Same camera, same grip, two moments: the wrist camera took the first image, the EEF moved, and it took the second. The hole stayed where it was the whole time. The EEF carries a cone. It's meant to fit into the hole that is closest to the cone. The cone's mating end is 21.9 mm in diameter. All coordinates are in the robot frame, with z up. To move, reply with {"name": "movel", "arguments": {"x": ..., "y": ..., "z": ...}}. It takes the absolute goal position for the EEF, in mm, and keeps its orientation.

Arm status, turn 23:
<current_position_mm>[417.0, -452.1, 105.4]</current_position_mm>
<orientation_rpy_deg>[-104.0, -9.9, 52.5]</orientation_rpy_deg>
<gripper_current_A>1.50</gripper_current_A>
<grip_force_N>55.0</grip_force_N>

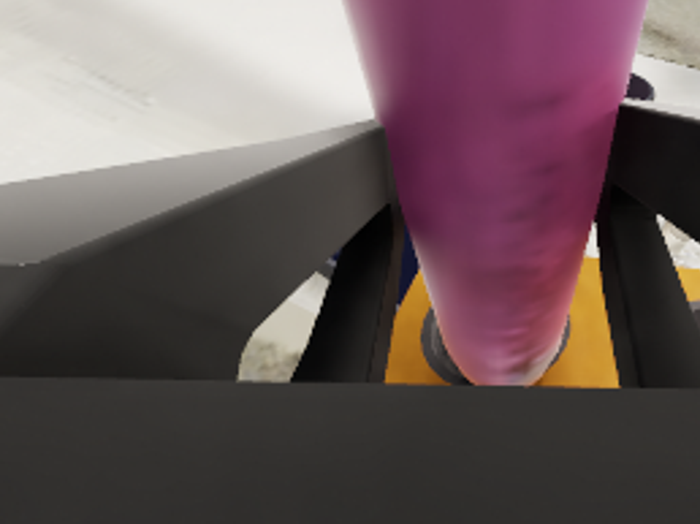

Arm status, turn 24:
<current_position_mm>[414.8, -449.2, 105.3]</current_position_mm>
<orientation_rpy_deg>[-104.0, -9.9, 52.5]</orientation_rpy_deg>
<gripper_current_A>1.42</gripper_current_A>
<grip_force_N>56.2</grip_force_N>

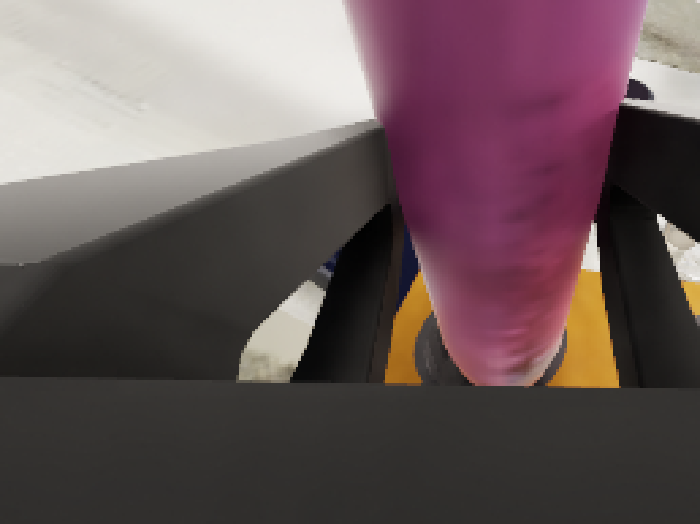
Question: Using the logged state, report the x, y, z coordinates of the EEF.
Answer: [414.8, -449.2, 105.3]
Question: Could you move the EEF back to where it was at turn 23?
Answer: {"name": "movel", "arguments": {"x": 417.0, "y": -452.1, "z": 105.4}}
